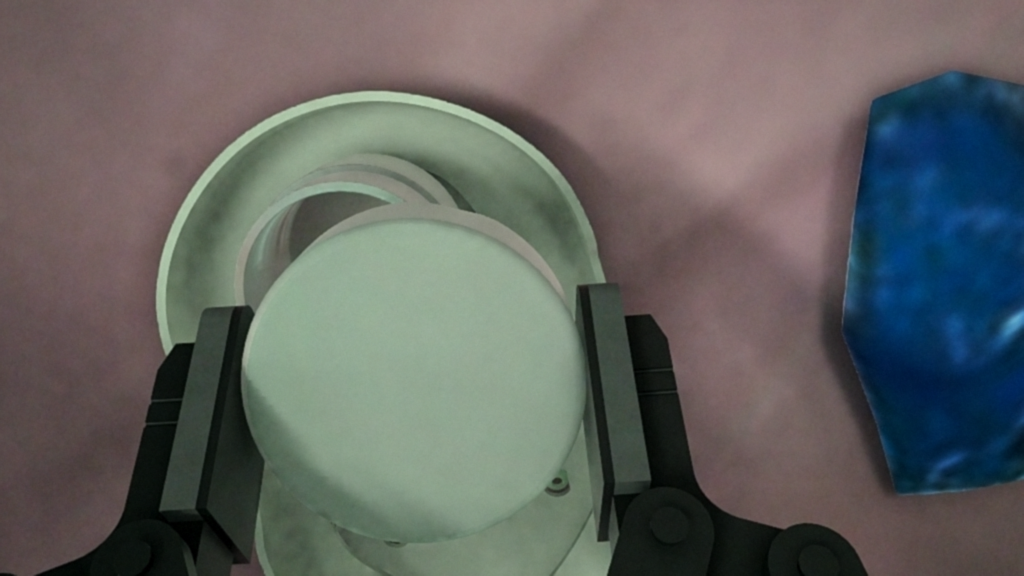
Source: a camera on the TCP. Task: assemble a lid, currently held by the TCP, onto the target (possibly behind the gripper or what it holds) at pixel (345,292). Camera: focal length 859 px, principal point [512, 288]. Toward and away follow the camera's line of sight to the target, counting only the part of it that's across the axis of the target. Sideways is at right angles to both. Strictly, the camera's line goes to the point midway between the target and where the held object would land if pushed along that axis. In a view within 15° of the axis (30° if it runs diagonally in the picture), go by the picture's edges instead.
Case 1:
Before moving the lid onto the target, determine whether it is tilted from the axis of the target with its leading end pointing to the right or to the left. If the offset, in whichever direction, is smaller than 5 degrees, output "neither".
neither
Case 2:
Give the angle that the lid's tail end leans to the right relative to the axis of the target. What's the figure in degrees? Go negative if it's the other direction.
0
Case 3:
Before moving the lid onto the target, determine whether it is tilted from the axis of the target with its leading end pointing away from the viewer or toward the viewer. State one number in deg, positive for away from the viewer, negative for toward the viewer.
0
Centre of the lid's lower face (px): [423, 353]
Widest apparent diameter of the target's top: 226 px
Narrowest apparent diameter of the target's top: 213 px
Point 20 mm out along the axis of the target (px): [327, 319]
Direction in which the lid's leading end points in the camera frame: [-0.03, -0.25, 0.97]
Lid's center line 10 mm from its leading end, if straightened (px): [418, 372]
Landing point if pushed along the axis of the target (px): [431, 318]
